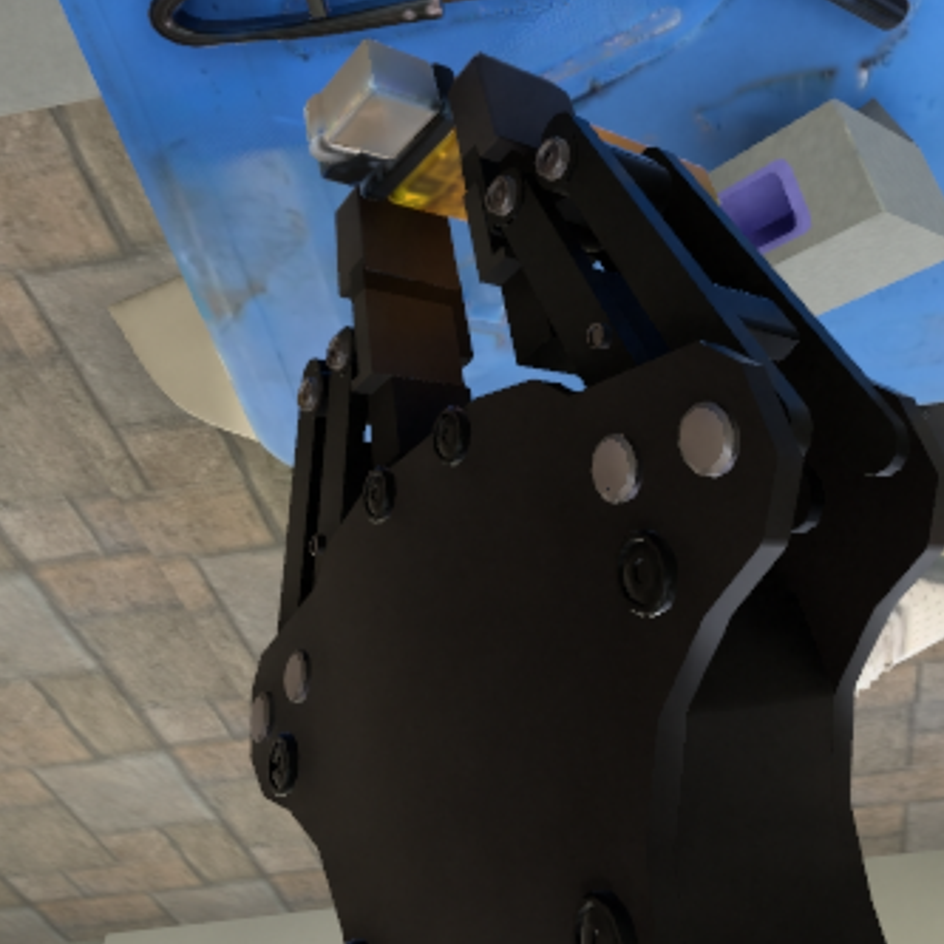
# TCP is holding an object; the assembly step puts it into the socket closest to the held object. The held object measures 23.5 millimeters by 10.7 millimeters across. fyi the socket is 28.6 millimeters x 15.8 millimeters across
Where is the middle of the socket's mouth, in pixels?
[737, 224]
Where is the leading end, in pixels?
[675, 217]
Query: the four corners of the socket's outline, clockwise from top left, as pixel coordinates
[683, 221], [776, 168], [799, 227], [701, 277]
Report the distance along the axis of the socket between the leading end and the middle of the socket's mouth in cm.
3.53 cm
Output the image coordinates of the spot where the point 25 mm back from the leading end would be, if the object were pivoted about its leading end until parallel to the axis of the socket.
[594, 192]
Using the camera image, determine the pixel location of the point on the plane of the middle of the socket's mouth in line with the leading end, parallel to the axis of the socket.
[766, 246]
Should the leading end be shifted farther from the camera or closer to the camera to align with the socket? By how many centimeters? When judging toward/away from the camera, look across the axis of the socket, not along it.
0.92 cm farther
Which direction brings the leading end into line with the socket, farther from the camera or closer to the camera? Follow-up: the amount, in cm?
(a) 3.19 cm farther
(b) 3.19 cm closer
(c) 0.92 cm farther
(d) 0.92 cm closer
c
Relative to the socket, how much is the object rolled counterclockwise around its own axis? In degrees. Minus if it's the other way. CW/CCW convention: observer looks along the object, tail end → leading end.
6
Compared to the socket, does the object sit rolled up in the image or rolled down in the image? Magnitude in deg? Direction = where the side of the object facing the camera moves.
6° up
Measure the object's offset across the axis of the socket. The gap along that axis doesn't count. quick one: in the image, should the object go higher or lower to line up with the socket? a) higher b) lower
a
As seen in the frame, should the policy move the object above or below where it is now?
Above
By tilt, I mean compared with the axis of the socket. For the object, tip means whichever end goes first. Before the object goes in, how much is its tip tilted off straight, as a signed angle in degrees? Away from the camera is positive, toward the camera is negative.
-2°
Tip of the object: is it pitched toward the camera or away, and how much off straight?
Toward, 2°
